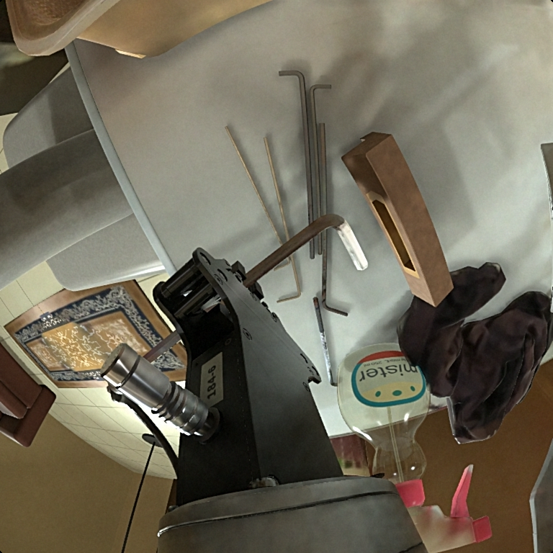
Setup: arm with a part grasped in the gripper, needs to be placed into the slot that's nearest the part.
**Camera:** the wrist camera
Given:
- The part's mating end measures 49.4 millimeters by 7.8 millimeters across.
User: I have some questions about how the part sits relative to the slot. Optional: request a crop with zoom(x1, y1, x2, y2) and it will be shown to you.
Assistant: zoom(210, 110, 450, 350)
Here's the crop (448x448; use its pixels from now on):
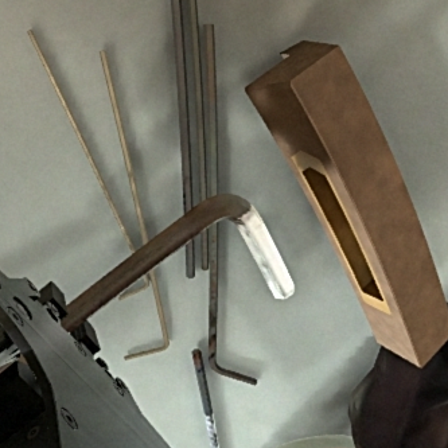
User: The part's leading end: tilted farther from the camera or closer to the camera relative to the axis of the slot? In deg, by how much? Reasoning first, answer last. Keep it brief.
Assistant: If it were straight, the part would be seen about 72° from end-on
It's seen about 78° from end-on
Its rear end leans 78 - 72 = 6° farther from the camera, so its leading end points closer to the camera
=> closer, 6°
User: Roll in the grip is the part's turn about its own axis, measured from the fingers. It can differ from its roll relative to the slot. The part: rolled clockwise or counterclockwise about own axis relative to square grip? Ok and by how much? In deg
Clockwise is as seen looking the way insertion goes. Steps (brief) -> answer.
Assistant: Across its leading end, its midline runs from (249, 199) to (288, 265)
Square in the fingers, that would run from (248, 198) to (289, 265)
So it's rolled about 2° clockwise
=> clockwise, 2°
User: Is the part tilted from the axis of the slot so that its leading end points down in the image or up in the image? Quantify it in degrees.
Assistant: down, 3°
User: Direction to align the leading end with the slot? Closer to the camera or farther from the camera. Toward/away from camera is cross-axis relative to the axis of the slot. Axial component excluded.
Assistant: closer
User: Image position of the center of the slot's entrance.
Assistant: (345, 236)
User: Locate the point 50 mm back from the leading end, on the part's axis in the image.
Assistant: (157, 318)
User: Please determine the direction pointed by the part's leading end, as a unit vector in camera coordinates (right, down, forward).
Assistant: [0.79, -0.60, -0.11]
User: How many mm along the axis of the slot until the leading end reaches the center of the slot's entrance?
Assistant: 12.1 mm
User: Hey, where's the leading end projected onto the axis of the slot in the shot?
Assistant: (319, 260)
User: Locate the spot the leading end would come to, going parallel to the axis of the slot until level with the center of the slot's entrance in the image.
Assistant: (293, 212)
